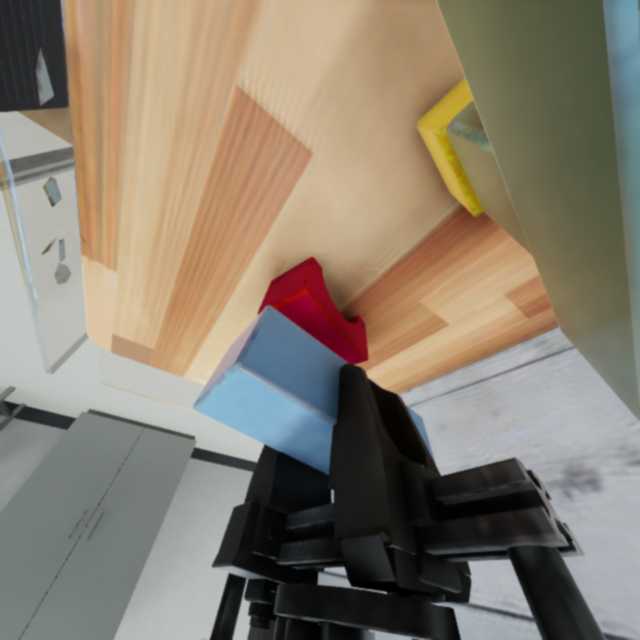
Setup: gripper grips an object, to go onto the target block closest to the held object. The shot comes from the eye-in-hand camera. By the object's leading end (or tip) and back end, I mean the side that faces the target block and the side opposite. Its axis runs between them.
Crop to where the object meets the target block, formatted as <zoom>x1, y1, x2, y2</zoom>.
<zoom>180, 200, 520, 540</zoom>
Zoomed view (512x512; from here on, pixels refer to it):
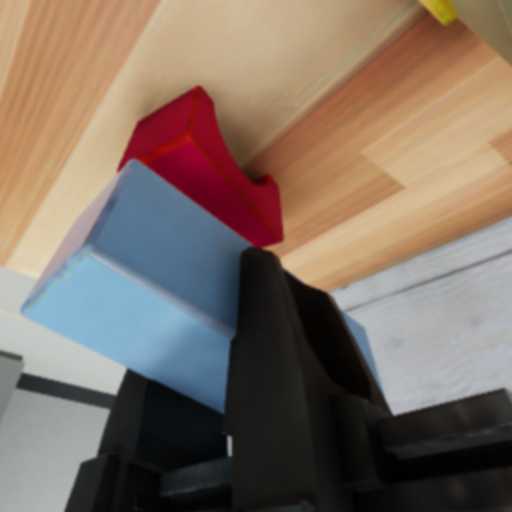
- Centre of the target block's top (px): [206, 211]
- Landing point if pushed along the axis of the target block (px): [233, 212]

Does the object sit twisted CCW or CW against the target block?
It sits twisted 14.4° CCW.

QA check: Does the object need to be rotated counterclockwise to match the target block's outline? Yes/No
No
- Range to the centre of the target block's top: 11.9 cm

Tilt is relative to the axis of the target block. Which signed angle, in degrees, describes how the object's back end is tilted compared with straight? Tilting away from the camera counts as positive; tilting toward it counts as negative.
-10.0°
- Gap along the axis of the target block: 24 mm
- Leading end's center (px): [231, 276]
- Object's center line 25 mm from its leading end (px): [225, 363]

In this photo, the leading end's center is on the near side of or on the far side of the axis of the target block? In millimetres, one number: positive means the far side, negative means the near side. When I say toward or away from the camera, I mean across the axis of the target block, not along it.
-1

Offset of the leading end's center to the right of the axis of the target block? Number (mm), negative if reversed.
9

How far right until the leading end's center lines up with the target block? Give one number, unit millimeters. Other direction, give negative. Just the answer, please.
-9
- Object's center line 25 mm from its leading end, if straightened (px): [227, 370]
